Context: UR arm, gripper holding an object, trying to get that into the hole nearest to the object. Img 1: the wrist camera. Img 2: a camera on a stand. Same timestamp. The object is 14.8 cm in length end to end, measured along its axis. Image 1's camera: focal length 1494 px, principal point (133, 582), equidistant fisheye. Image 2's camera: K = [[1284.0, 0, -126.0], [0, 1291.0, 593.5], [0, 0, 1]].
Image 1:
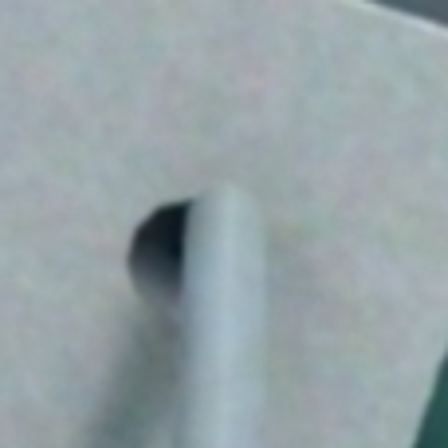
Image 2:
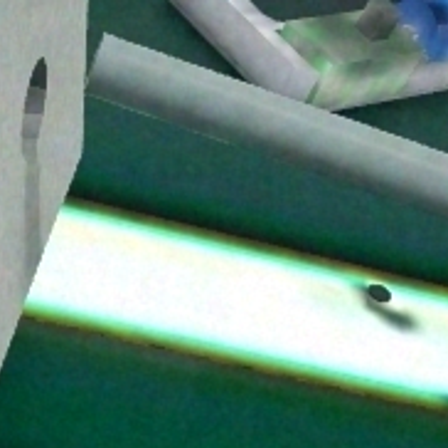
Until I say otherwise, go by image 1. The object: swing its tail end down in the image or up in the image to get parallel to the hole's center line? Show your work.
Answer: Leading end at (225, 217)
30 mm back along its center line: (221, 399)
If it were straight, that would be at (232, 288)
The difference has a component of 115.7 px down in the image
At about 13.11 px/mm, that's 115.7 / 13.11 = 8.8 mm
Its tail end leans asin(8.8 / 30) = 17° that way, so its leading end points up in the image
=> Up
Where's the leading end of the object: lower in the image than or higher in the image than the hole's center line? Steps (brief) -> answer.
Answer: Leading end at (225, 217), hole at (189, 261)
Gap along the axis ≈ 6.9 mm
Pushed straight in, it lands at (224, 204)
Its miss has a component of 57.0 px up in the image
Scale that way ≈ 10.14 px/mm
Offset = 57.0 / 10.14 = 5.6 mm
=> Higher
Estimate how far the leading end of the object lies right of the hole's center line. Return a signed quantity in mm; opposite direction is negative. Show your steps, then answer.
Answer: Leading end at (225, 217), hole at (189, 261)
Gap along the axis ≈ 6.9 mm
Pushed straight in, it lands at (224, 204)
Its miss has a component of 35.0 px right
Scale that way ≈ 10.31 px/mm
Offset = 35.0 / 10.31 = 3.4 mm
=> 3.4
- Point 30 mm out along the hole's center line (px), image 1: (186, 339)
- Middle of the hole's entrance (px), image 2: (34, 109)
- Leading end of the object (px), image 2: (93, 63)
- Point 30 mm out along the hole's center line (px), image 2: (279, 143)
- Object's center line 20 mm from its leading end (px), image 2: (250, 118)
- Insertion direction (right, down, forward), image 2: [-0.94, -0.23, 0.26]
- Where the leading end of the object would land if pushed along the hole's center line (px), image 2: (37, 56)
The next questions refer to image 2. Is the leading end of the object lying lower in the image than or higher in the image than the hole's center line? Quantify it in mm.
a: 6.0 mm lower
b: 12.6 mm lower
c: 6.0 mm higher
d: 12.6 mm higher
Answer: c
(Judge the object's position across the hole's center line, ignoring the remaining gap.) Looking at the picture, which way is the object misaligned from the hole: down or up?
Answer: Up
